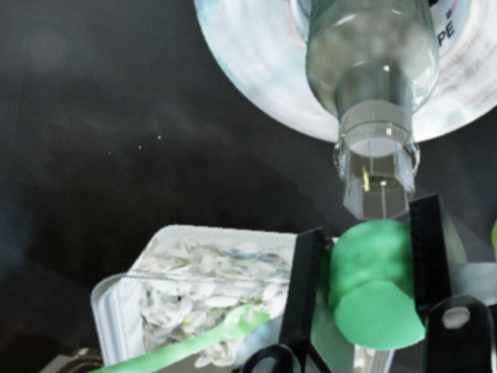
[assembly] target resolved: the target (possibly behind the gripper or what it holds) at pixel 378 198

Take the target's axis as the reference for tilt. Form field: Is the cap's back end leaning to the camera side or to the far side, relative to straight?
The back end leans 5.5° to the camera side.

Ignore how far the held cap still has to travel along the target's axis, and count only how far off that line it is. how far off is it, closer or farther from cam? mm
closer, 3.6 mm

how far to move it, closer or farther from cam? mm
farther, 3.6 mm

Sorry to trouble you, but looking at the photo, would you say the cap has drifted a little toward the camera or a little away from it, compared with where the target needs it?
toward
